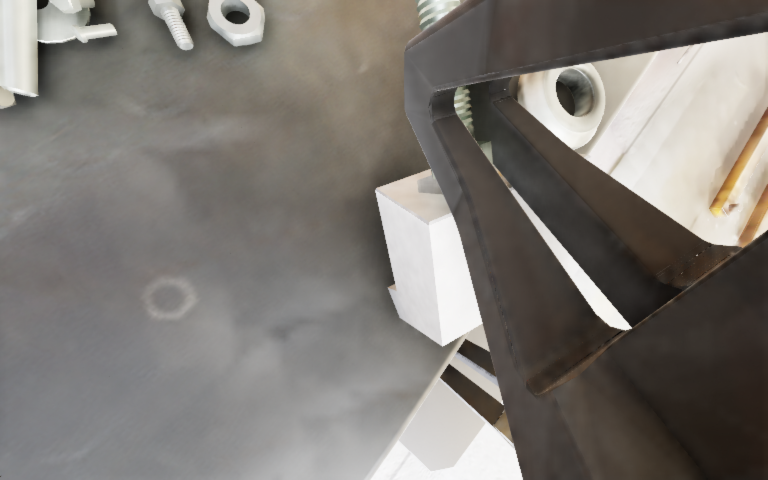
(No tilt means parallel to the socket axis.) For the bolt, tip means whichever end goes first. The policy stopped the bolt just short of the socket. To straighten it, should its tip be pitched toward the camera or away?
Its tip should be pitched away from the camera.

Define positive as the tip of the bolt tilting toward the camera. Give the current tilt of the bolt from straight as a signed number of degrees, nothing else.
6

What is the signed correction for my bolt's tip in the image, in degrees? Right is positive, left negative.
-5°

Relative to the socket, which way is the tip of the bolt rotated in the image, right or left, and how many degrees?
Right, 5 degrees

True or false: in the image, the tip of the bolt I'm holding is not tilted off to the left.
True

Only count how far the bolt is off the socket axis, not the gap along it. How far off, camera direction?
1.7 mm too close to the camera.

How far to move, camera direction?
1.7 mm away from the camera.

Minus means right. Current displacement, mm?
-3.8 mm
